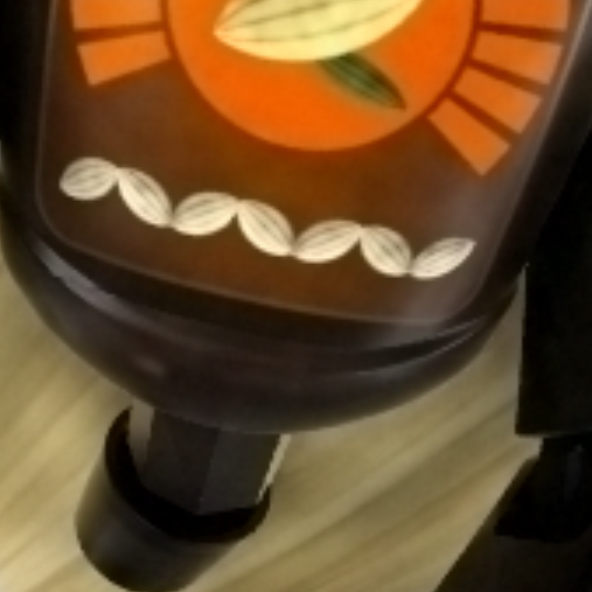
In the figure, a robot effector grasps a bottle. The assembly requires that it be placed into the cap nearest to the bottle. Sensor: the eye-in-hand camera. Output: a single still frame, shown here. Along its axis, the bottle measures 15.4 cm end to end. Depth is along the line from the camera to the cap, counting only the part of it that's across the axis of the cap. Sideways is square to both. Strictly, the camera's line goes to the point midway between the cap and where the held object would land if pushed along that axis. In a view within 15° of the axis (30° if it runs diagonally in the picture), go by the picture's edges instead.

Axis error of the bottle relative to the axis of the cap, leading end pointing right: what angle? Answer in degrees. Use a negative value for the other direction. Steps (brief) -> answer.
Leading end at (203, 453)
50 mm back along its center line: (266, 200)
If it were straight, that would be at (359, 231)
The difference has a component of 92.7 px left
At about 7.83 px/mm, that's 92.7 / 7.83 = 11.8 mm
Its back end leans asin(11.8 / 50) = 14° that way, so its leading end points right
Answer: 14
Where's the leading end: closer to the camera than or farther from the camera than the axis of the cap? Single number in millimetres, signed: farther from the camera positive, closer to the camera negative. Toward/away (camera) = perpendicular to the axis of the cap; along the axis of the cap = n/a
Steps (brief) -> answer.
Leading end at (203, 453), cap at (191, 466)
Gap along the axis ≈ 4.3 mm
Pushed straight in, it lands at (193, 467)
Its miss has a component of 0.7 px farther from the camera
Scale that way ≈ 4.22 px/mm
Offset = 0.7 / 4.22 = 0.2 mm
Answer: 0.2
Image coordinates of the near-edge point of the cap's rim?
(154, 517)
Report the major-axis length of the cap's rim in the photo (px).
157 px
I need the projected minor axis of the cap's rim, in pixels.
115 px
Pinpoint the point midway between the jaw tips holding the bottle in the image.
(309, 12)
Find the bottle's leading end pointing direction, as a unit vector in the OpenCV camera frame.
[-0.21, 0.86, 0.46]
